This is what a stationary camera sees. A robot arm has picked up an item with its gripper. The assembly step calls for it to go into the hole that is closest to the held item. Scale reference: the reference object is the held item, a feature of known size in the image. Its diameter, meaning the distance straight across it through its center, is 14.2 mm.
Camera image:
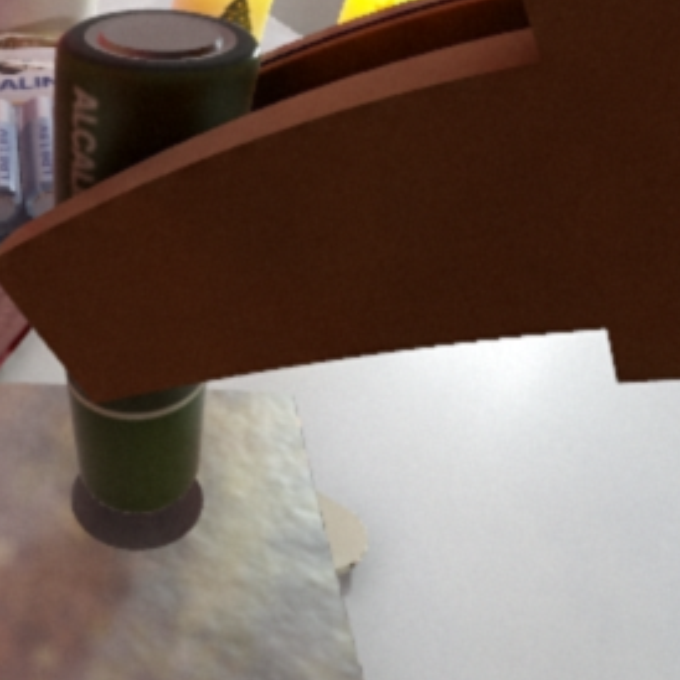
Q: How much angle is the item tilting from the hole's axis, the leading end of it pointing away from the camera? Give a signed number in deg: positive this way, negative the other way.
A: 9

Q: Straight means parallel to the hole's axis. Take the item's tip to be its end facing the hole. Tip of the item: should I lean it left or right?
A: Left.

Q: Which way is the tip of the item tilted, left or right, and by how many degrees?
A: Right, 3 degrees

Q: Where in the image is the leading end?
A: [139, 470]

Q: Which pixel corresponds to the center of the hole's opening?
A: [137, 496]

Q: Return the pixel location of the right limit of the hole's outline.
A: [203, 498]

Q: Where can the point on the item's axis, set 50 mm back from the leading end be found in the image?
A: [161, 34]

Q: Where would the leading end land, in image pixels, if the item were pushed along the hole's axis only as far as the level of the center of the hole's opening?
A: [138, 492]

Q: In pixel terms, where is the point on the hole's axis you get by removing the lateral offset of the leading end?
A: [137, 474]
